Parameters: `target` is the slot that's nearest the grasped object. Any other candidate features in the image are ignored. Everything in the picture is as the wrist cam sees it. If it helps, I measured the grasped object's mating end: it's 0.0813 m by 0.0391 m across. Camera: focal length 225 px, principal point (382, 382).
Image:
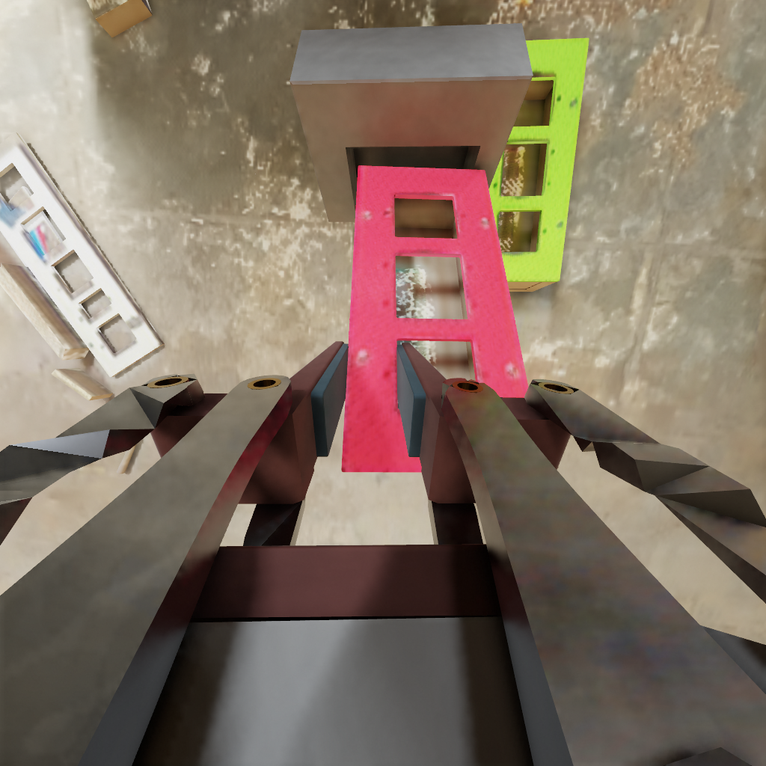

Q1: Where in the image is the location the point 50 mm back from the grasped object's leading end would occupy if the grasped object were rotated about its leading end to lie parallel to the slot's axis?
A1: (416, 257)

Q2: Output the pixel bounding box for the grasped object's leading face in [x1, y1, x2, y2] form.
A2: [358, 165, 485, 228]

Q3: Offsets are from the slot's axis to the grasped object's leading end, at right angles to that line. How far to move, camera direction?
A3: 6.7 mm toward the camera.

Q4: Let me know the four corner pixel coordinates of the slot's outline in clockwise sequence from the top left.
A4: (345, 147), (480, 145), (460, 212), (355, 212)

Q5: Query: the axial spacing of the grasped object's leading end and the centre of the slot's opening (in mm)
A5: 7.5 mm

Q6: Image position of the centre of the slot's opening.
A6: (409, 183)

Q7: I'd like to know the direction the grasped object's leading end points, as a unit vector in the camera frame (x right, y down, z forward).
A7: [0.00, -0.95, 0.30]

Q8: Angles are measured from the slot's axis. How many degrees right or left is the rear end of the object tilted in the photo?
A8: 2.4° right.

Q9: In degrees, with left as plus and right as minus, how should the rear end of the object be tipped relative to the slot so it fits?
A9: +2.4°

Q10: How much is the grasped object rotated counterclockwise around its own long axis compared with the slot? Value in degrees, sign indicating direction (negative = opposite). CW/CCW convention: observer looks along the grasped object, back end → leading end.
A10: -3.2

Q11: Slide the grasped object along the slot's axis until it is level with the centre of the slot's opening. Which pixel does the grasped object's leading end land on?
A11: (416, 192)

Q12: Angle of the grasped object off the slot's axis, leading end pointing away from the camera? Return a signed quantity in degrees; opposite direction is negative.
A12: 2.4

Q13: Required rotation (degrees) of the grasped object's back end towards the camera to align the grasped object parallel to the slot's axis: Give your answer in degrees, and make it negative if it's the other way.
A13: -2.4

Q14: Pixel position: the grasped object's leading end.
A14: (416, 200)
